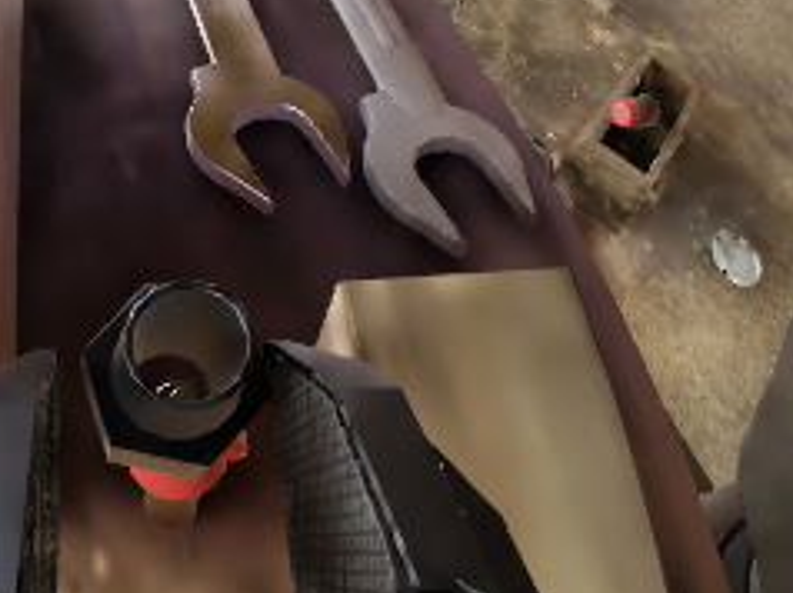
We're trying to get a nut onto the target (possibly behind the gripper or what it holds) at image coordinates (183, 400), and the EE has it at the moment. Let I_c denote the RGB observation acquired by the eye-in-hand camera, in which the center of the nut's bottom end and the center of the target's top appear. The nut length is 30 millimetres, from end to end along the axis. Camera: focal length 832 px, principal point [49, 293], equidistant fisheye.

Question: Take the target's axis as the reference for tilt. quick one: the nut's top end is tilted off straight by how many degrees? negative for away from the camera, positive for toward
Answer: +14°

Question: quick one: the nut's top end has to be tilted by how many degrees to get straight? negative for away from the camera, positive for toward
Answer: -14°

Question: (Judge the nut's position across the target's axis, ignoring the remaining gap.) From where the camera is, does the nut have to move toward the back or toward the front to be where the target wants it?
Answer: back

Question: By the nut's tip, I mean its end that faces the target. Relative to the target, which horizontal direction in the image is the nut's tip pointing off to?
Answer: Left

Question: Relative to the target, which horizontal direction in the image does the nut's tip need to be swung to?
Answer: Right

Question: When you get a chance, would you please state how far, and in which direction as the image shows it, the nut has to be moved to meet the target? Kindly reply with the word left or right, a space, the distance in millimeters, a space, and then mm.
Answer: right 2.3 mm

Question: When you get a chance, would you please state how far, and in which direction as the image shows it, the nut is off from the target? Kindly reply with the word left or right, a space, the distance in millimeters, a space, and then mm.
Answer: left 2.3 mm
